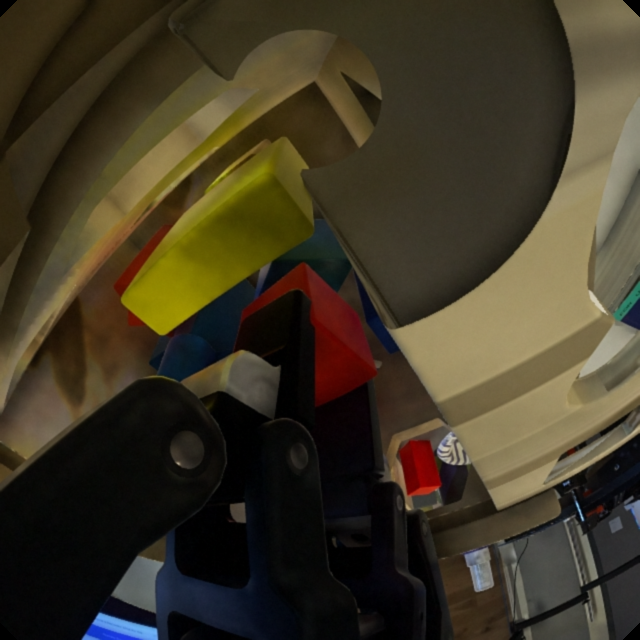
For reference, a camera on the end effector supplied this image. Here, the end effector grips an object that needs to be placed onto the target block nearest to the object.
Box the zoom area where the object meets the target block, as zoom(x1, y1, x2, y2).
zoom(210, 180, 410, 380)
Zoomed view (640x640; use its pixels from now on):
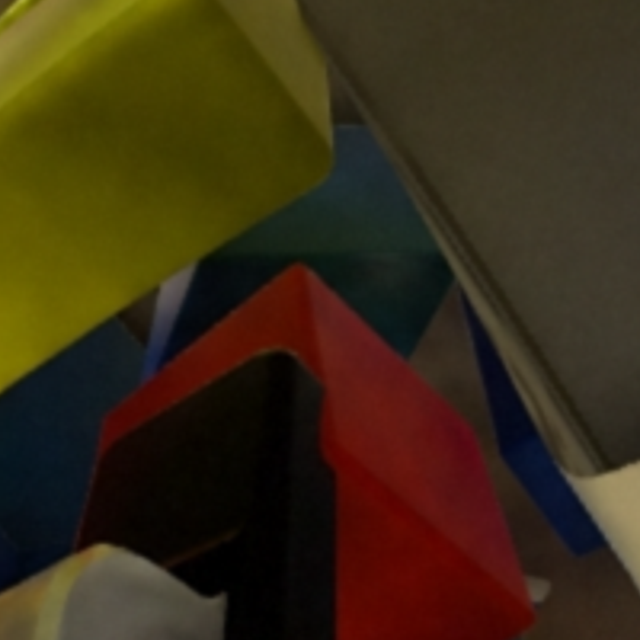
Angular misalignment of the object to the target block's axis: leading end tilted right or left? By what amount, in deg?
right, 1°
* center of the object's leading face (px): (287, 421)
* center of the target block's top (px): (287, 355)
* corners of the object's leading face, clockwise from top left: (98, 417), (299, 254), (477, 426), (279, 551)
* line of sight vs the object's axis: 40°
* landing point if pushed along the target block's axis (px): (287, 353)
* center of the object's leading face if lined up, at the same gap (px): (287, 424)
